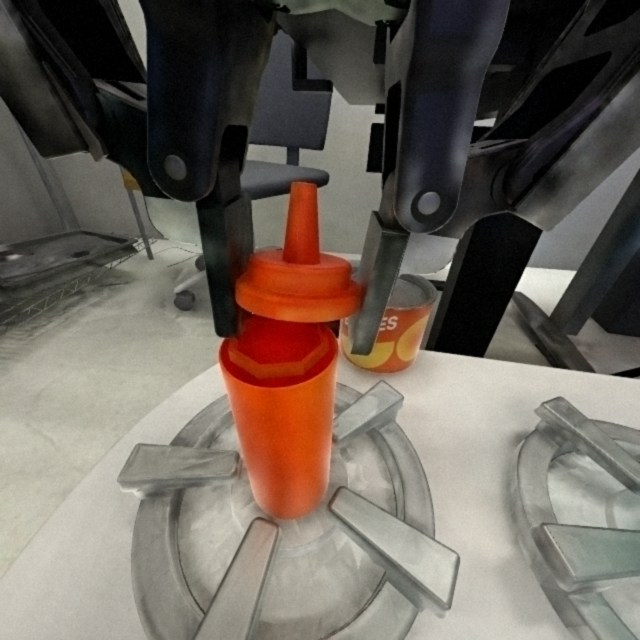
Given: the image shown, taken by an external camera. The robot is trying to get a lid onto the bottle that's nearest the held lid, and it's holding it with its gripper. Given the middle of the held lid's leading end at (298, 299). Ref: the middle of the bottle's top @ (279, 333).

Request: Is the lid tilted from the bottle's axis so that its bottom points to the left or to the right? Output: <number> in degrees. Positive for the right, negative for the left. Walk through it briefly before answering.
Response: Bottom at (298, 299)
30 mm back along its center line: (308, 186)
If it were straight, that would be at (297, 186)
The difference has a component of 12.5 px to the right
At about 4.17 px/mm, that's 12.5 / 4.17 = 3.0 mm
Its rear end leans asin(3.0 / 30) = 6° that way, so its bottom points to the left
Answer: -6
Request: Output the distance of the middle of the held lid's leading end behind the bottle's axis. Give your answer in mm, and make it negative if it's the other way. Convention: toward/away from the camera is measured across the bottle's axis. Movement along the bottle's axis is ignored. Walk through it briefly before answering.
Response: Bottom at (298, 299), bottle at (279, 333)
Gap along the axis ≈ 8.7 mm
Pushed straight on, it lands at (298, 324)
Its miss has a component of 8.6 px away from the viewer
Scale that way ≈ 1.97 px/mm
Offset = 8.6 / 1.97 = 4.4 mm
Answer: 4.4
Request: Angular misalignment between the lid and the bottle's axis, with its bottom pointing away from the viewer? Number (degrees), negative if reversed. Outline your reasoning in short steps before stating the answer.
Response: If it were straight, the lid would be seen about 60° from end-on
It's seen about 72° from end-on
Its rear end leans 72 - 60 = 12° away from the viewer, so its bottom points toward the viewer
Answer: -12
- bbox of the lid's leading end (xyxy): [235, 283, 359, 323]
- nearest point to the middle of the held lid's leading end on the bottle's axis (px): (277, 308)
